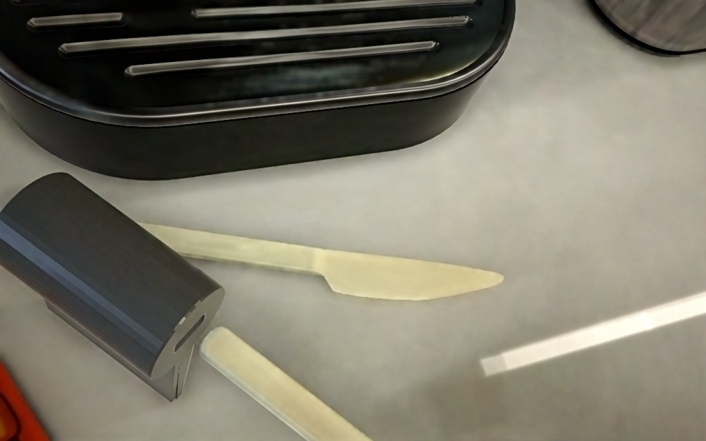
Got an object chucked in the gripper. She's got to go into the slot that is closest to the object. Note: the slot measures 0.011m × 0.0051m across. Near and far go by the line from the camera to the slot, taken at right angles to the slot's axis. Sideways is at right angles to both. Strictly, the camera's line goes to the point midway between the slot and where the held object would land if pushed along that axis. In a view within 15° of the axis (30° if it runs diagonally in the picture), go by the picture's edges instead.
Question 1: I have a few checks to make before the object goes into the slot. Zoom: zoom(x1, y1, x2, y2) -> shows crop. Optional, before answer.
zoom(140, 271, 310, 441)
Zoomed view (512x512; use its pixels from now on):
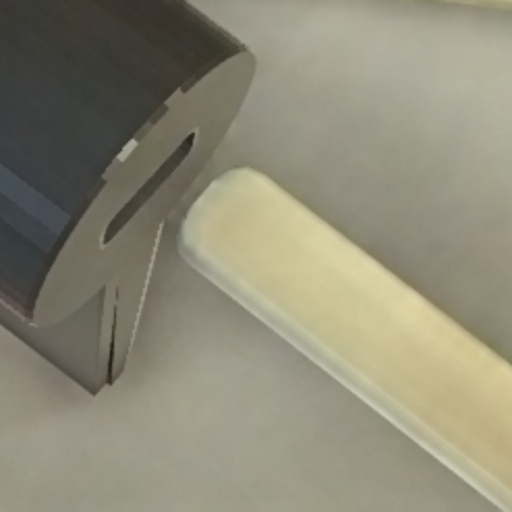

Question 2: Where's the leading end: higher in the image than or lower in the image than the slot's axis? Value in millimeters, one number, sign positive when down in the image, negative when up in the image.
-1.8

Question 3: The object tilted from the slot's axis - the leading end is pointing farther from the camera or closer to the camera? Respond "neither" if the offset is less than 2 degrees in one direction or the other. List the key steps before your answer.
If it were straight, the object would be seen about 80° from end-on
It's seen about 85° from end-on
Its back end leans 85 - 80 = 5° farther from the camera, so its leading end points closer to the camera
Final answer: Closer

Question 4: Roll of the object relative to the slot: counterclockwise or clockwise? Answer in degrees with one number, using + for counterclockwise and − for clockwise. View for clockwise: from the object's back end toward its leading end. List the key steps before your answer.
Across its leading end, its midline runs from [165, 237] to [233, 158]
Matched to the slot, that would run from [165, 237] to [234, 158]
So it's rolled about 0°
Final answer: 0

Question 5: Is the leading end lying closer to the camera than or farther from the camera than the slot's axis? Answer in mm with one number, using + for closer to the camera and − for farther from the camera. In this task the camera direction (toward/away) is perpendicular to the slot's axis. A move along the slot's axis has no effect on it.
-2.7

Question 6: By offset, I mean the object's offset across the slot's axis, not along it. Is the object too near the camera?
No
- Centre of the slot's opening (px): [149, 187]
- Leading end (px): [200, 197]
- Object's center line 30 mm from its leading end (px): [486, 420]
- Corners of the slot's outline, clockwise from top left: [196, 126], [191, 152], [102, 249], [105, 225]
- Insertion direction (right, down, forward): [-0.82, -0.57, 0.10]
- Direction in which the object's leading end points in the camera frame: [-0.79, -0.61, 0.02]
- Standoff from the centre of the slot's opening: 3.3 mm
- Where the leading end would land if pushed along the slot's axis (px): [169, 174]
